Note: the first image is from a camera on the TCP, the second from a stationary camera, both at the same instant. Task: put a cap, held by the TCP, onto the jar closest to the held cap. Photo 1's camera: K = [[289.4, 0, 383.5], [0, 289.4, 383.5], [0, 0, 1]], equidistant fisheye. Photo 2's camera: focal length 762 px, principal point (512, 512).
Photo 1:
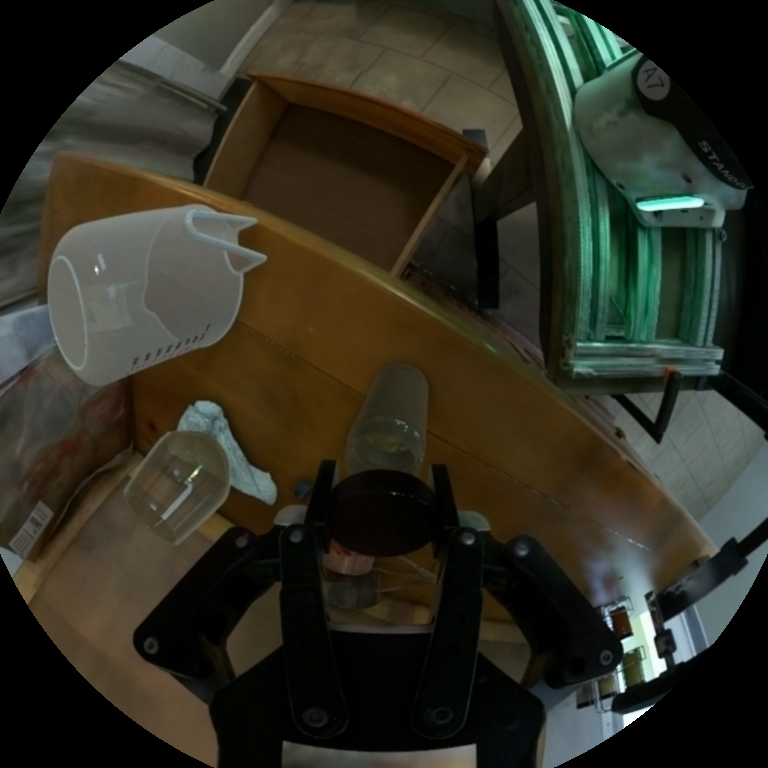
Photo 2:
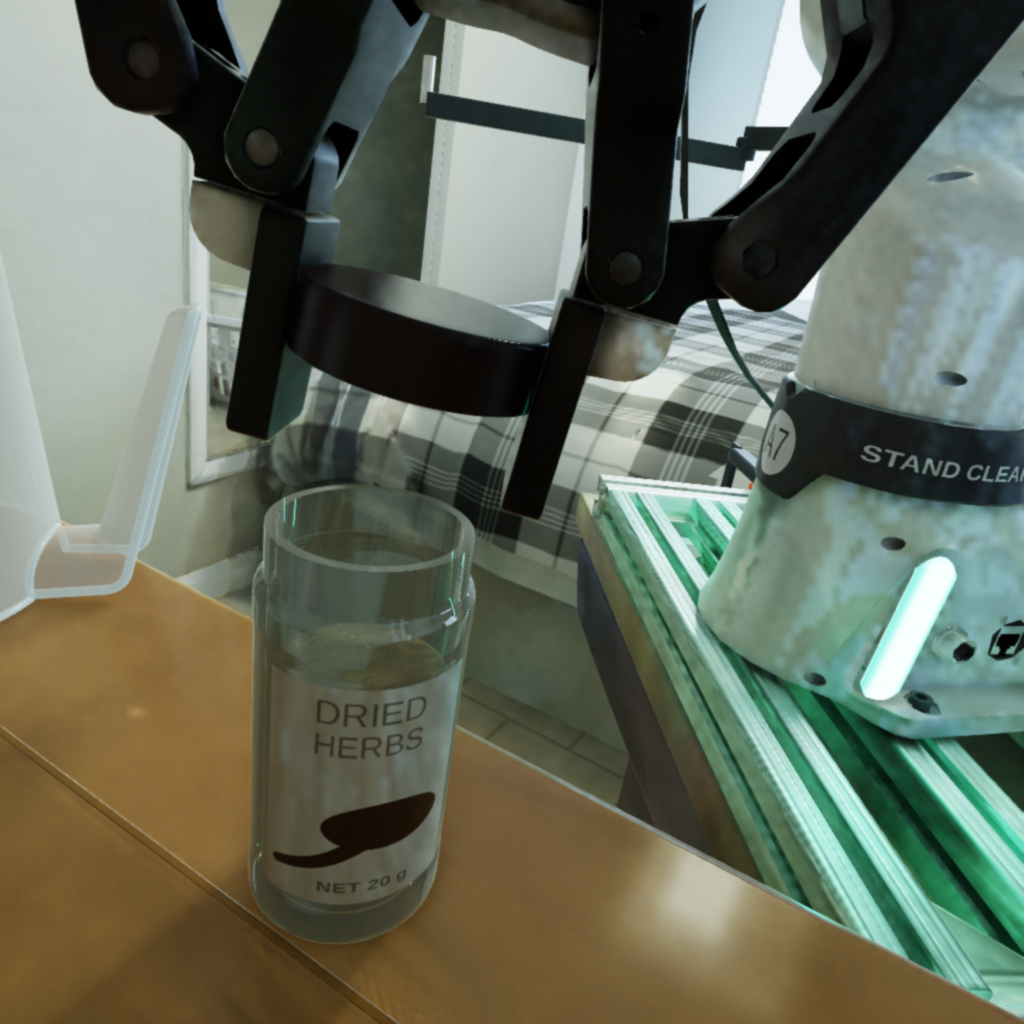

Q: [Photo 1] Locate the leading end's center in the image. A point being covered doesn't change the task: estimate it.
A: (382, 507)
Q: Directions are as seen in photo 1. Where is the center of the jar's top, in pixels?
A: (382, 464)
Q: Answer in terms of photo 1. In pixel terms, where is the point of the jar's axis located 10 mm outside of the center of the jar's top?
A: (378, 478)
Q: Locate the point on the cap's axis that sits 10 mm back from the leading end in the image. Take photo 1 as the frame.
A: (382, 526)
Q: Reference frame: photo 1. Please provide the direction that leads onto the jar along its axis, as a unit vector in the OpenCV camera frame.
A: [0.15, -0.43, 0.89]
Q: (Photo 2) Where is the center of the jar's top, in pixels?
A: (372, 523)
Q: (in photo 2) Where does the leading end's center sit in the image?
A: (415, 370)
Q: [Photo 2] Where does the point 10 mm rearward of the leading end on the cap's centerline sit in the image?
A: (429, 313)
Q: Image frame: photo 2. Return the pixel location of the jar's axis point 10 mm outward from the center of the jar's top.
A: (376, 472)
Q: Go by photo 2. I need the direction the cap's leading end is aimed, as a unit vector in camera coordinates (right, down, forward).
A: [-0.28, 0.89, 0.37]
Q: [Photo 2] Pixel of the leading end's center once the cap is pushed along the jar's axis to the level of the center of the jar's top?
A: (400, 522)
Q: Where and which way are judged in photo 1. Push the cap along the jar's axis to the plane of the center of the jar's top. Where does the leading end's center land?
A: (391, 462)
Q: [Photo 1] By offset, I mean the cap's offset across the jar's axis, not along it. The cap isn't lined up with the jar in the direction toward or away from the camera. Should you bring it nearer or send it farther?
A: Farther
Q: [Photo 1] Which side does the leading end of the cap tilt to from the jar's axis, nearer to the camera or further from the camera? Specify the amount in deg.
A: further, 1.5 deg
